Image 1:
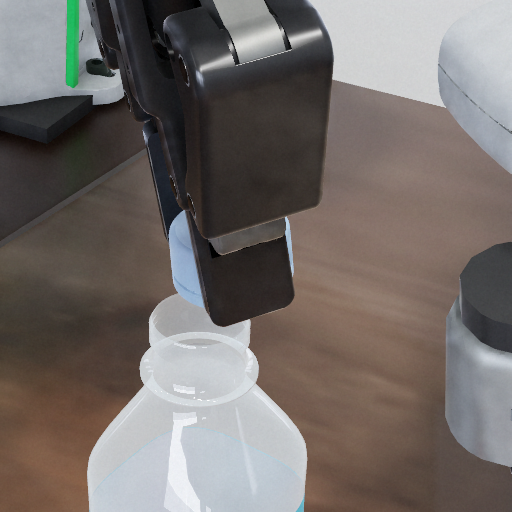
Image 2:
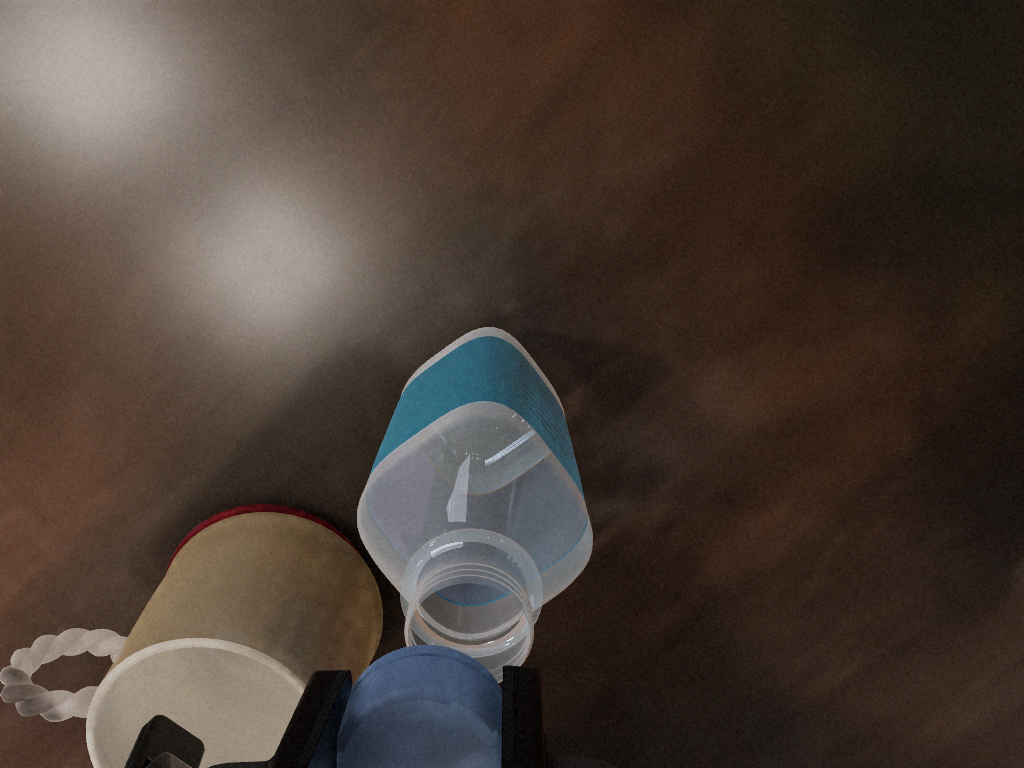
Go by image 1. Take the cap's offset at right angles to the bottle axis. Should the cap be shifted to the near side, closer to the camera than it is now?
No
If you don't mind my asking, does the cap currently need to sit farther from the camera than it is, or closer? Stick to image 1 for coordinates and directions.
farther
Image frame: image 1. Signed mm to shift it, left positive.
8.5 mm
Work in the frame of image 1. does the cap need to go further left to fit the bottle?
yes
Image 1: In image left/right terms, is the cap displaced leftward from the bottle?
No
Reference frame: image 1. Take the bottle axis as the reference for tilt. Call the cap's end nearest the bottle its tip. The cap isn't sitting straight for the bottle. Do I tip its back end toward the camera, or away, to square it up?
Away
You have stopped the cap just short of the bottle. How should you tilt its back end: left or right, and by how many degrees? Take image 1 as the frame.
Right, 6°
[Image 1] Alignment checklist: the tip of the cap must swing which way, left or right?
left
